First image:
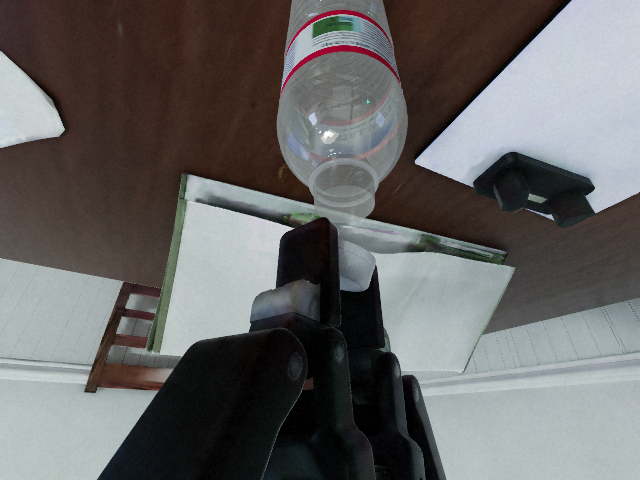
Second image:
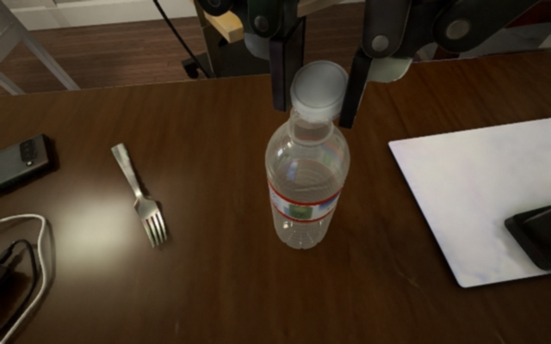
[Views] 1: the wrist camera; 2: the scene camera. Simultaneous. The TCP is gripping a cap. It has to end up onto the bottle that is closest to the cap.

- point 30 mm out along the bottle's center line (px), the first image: (347, 272)
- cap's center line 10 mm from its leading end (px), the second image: (319, 86)
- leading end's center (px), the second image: (319, 98)
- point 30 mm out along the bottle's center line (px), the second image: (315, 67)
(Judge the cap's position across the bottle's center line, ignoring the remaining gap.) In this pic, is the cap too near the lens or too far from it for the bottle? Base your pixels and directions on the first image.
Too far
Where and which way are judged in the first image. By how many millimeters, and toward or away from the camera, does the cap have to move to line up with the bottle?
7.3 mm toward the camera.
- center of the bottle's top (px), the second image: (311, 113)
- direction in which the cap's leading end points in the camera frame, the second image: [0.19, 0.23, 0.95]
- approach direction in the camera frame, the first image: [0.01, -0.85, 0.53]
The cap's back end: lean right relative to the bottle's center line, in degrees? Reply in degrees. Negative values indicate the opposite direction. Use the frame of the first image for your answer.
-18
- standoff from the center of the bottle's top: 0.0174 m
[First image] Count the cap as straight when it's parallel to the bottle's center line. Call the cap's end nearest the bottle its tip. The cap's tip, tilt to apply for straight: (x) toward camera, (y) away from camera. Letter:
y
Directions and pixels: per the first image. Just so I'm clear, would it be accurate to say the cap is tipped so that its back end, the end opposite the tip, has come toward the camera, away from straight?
No
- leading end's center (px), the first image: (340, 252)
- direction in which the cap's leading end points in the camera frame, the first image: [0.30, -0.89, 0.34]
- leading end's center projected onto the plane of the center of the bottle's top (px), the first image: (339, 216)
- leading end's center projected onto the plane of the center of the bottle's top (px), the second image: (316, 122)
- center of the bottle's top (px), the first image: (344, 205)
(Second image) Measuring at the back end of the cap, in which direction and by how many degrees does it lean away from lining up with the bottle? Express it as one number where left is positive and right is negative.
+5°
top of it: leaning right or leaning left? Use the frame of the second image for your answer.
left
